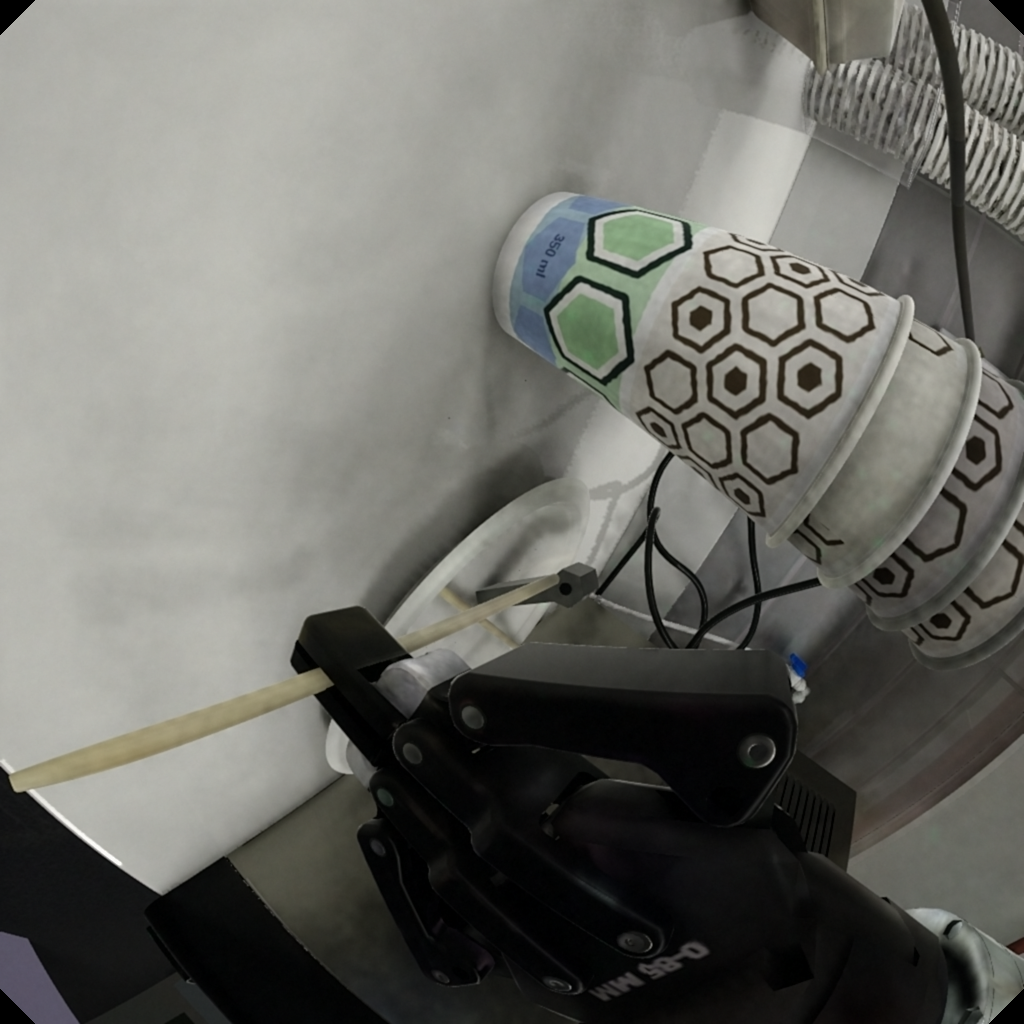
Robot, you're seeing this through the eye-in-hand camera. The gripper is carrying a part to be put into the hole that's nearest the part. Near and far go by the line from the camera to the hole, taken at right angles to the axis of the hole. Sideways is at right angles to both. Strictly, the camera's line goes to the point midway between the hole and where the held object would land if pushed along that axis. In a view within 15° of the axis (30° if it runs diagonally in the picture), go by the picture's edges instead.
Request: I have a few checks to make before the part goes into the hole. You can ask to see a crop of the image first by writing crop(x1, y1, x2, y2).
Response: crop(520, 510, 620, 610)
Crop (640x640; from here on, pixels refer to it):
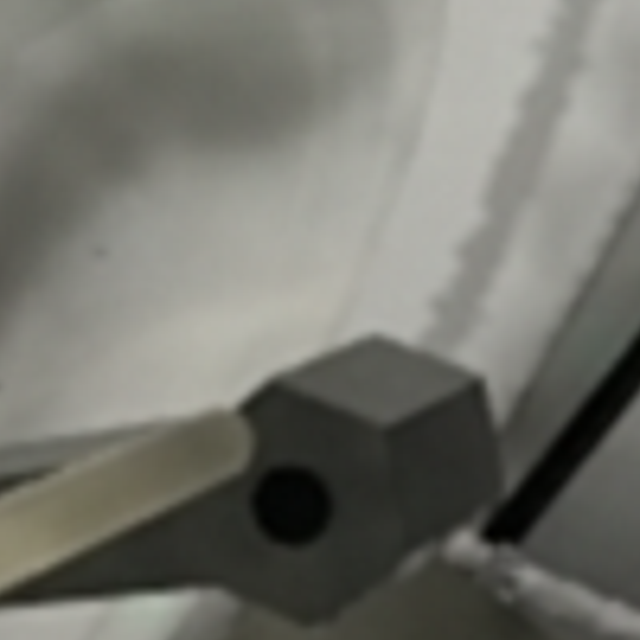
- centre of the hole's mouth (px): (291, 505)
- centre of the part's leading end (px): (221, 440)
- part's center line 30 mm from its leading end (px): (54, 517)
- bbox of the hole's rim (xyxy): [251, 463, 331, 547]
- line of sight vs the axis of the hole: 24°
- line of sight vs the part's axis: 25°
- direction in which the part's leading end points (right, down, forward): [0.46, -0.05, 0.89]
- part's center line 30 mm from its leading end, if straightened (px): (55, 513)
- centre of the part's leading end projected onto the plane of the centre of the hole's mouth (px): (345, 385)
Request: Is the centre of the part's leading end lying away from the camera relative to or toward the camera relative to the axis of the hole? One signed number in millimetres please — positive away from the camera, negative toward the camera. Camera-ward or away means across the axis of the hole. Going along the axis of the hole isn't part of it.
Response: -9
